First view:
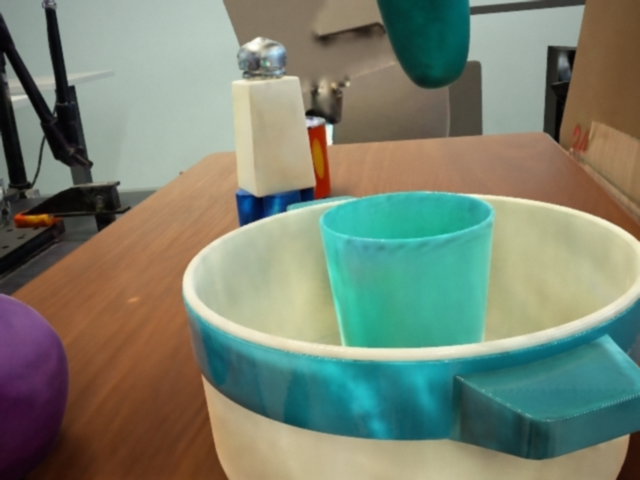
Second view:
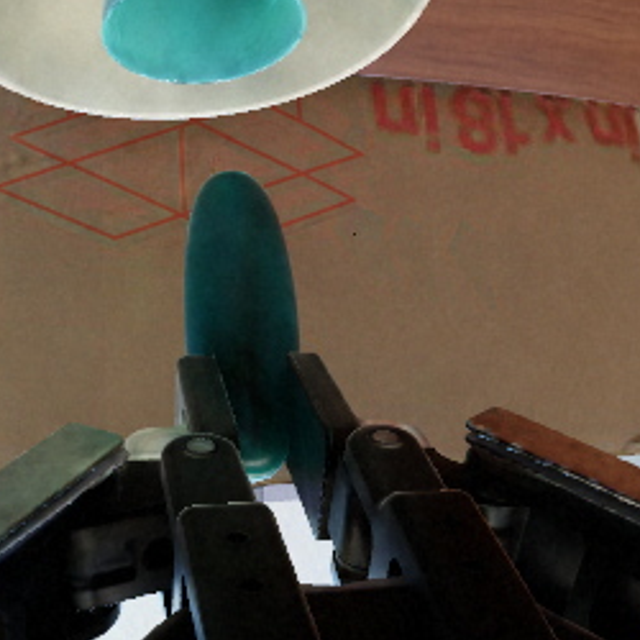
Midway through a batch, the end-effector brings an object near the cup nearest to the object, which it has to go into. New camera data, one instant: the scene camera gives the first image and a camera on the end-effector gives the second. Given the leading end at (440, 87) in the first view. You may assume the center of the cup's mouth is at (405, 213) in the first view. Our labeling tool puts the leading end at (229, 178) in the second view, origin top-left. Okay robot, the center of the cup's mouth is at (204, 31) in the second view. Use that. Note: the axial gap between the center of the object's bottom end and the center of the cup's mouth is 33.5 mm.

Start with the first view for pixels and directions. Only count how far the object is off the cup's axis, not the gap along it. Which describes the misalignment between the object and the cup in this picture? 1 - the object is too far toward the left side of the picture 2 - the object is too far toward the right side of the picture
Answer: 2
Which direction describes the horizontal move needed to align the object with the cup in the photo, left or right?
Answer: Left
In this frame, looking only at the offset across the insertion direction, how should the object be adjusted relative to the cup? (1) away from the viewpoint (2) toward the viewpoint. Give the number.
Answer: 2
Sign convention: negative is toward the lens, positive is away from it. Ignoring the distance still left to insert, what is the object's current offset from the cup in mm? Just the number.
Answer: 5.2
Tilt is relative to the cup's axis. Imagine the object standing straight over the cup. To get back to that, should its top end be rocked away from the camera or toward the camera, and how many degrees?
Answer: Away from the camera, 4 degrees.
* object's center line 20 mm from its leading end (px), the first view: (425, 12)
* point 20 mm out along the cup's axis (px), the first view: (401, 142)
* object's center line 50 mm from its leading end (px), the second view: (243, 382)
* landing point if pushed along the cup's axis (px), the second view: (215, 57)
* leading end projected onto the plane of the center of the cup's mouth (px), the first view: (444, 206)
